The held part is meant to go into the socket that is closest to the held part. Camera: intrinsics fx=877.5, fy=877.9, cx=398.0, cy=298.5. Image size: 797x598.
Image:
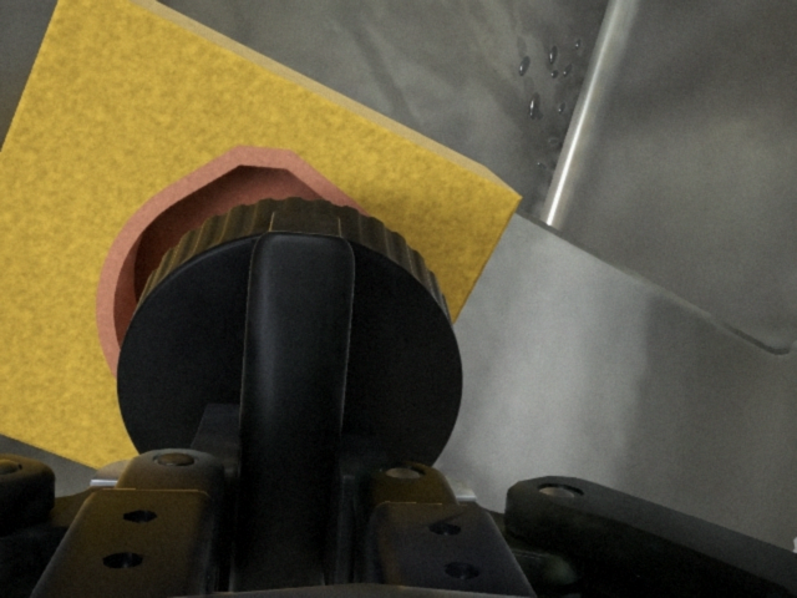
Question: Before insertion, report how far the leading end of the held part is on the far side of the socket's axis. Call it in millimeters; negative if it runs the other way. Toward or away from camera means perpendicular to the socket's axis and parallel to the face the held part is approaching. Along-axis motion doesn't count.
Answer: -5

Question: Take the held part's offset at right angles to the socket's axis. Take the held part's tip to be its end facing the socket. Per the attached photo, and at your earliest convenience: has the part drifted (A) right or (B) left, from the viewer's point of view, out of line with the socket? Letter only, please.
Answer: A

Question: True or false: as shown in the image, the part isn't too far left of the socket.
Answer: True

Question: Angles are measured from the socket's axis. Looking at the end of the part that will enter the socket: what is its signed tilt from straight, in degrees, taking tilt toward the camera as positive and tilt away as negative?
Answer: 6°

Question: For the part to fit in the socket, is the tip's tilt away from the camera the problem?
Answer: No

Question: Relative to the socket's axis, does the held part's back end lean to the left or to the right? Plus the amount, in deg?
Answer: left, 1 degree
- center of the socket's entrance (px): (254, 317)
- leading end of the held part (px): (295, 347)
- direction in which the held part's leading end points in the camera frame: [-0.08, -0.41, 0.91]
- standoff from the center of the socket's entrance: 32 mm
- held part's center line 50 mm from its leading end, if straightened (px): (294, 455)
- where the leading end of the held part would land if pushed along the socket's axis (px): (296, 301)
